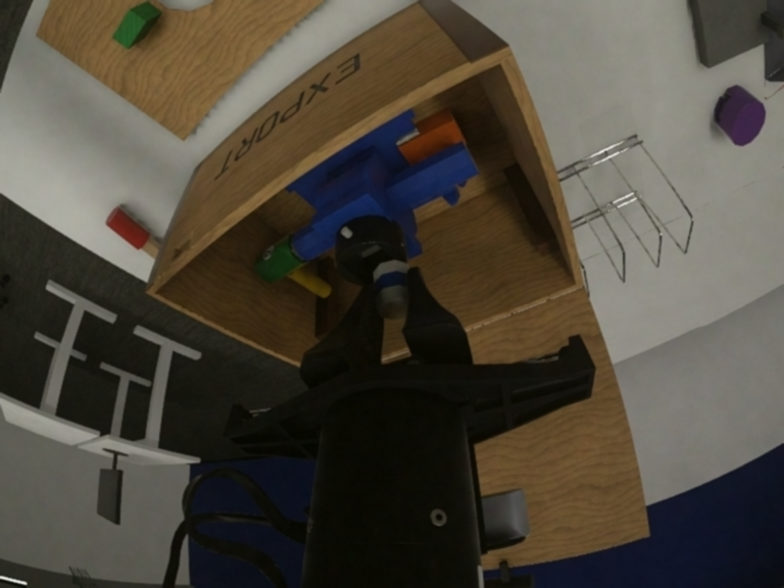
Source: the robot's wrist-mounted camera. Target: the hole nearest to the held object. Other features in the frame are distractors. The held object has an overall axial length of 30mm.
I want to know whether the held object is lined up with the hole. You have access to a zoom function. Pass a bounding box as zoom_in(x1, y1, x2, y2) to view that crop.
zoom_in(330, 190, 520, 380)
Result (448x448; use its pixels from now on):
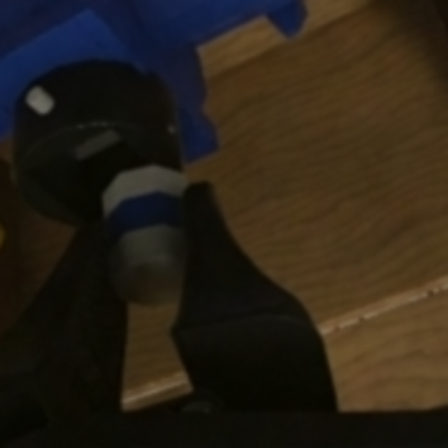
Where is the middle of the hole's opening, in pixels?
(98, 180)
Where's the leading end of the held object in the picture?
(147, 188)
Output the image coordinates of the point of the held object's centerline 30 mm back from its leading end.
(159, 287)
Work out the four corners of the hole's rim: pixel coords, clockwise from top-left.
(21, 172), (111, 127), (173, 187), (88, 225)
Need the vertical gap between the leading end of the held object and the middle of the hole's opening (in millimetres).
5.7 mm
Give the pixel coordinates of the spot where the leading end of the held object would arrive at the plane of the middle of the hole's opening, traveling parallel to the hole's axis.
(146, 171)
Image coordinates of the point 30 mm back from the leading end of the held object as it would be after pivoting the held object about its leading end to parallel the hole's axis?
(158, 287)
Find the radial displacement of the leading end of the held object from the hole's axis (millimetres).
12.7 mm
